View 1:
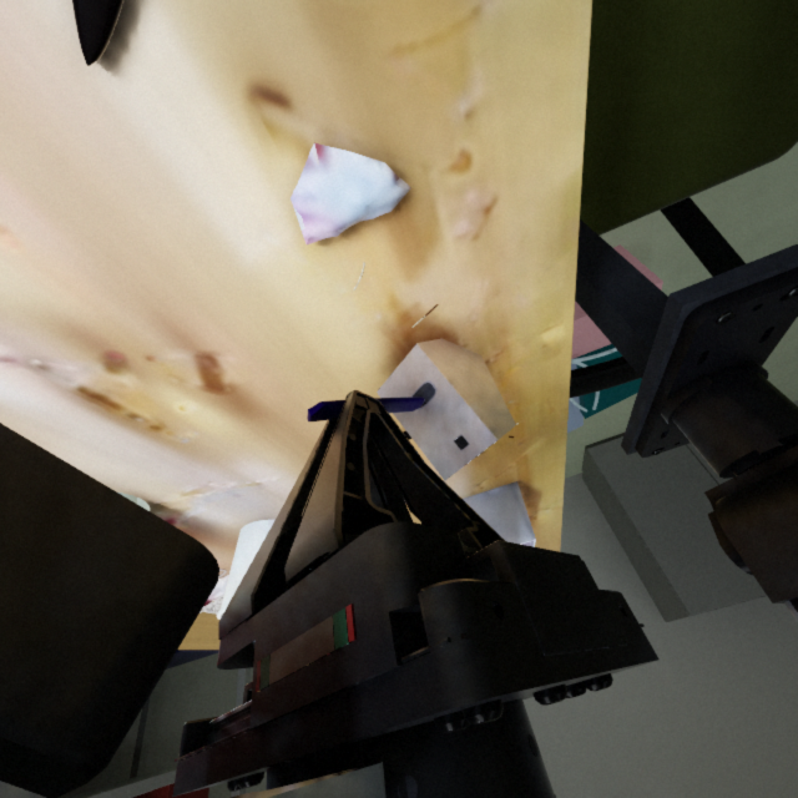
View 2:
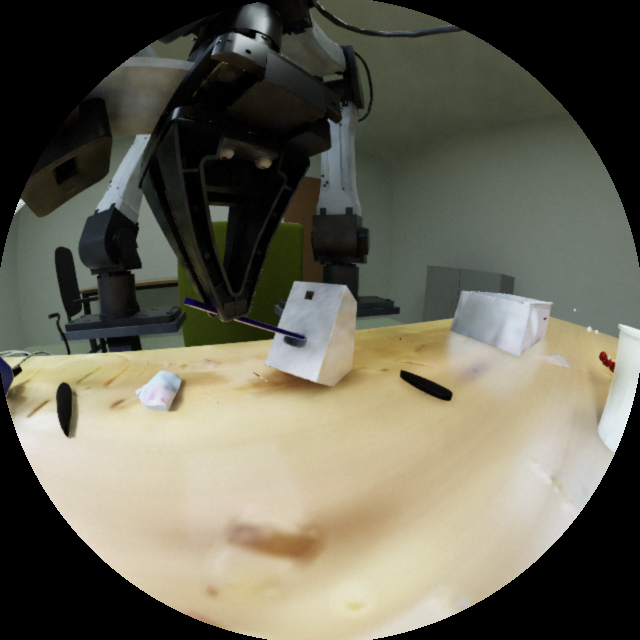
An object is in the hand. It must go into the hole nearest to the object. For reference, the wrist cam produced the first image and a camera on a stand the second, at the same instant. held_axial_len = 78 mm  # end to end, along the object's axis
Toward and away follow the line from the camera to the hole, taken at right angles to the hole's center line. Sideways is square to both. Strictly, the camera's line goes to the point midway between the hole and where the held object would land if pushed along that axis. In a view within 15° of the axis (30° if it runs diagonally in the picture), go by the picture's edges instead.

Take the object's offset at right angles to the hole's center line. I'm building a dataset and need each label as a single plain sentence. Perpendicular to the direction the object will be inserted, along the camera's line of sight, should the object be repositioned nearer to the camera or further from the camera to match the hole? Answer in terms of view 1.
It should be repositioned nearer to the camera.
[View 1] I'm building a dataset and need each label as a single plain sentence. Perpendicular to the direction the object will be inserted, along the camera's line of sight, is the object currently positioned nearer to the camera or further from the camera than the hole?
It is positioned further from the camera.
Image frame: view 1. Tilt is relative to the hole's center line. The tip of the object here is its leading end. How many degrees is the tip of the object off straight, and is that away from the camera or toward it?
5.9°, away from the camera
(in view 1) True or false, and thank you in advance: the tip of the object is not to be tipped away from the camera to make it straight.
True
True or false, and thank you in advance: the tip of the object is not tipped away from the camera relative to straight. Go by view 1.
False
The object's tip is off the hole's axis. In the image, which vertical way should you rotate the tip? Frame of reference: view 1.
Up
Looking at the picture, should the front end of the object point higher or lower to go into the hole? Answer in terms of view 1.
higher
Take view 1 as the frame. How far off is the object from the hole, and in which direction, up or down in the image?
3.6 mm down
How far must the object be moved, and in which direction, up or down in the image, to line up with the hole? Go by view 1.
3.6 mm up
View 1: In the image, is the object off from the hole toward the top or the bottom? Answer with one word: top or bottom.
bottom
